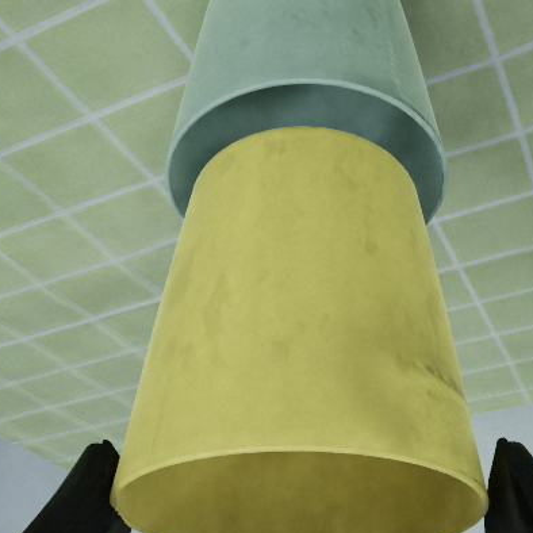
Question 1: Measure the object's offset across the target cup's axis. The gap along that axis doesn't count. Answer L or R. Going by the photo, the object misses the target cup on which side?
L

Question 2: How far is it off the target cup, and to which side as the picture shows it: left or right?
1 mm to the left

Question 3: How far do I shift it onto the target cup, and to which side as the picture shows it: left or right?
1 mm to the right

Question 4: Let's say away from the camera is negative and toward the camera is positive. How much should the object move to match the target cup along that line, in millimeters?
-5 mm

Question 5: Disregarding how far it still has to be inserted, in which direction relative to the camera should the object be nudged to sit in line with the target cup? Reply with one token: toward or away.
away

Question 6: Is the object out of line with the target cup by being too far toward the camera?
Yes
